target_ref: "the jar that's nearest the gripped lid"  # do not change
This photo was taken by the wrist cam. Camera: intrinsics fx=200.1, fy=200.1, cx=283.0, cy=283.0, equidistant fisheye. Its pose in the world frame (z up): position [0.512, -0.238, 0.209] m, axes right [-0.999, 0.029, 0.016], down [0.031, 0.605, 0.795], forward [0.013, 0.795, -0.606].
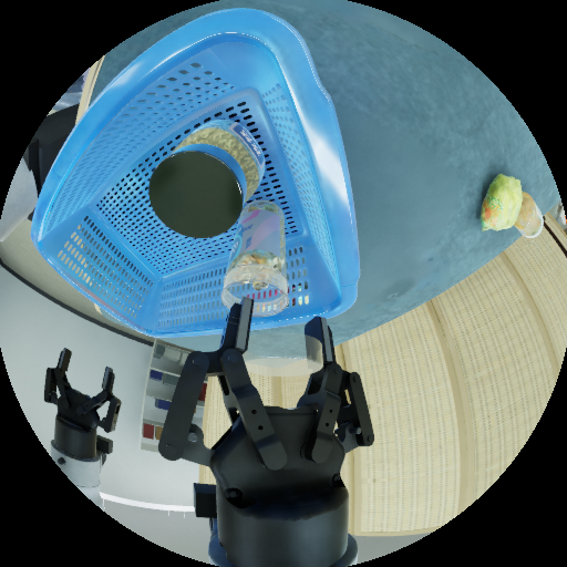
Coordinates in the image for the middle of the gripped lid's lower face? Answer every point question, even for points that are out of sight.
(281, 348)
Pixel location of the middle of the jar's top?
(254, 301)
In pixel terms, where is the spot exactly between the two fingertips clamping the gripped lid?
(282, 316)
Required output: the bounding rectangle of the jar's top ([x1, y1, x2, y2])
[220, 280, 288, 317]
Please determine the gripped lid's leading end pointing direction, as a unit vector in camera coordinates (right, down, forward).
[0.02, -0.79, 0.61]
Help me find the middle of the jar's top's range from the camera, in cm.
16.1 cm
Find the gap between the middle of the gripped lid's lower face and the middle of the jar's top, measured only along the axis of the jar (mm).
40.4
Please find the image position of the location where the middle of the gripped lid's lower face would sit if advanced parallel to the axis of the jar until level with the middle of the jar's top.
(280, 298)
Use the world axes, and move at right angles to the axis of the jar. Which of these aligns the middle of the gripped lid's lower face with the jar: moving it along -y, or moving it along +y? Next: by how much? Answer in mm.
3.3 mm +y
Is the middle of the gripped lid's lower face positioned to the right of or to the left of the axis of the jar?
Right
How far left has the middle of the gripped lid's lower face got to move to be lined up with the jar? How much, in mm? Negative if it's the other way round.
20.8
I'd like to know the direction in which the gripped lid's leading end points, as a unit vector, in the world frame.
[-0.03, 0.01, -1.00]
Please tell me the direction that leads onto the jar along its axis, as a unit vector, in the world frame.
[0.00, 0.00, -1.00]
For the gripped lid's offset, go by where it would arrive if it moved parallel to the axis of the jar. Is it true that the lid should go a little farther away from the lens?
Yes
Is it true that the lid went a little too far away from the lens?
No
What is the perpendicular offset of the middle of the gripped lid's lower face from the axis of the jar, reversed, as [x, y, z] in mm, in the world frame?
[21.3, 3.3, 0.0]
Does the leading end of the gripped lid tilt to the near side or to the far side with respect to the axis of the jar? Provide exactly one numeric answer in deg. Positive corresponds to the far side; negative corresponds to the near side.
0
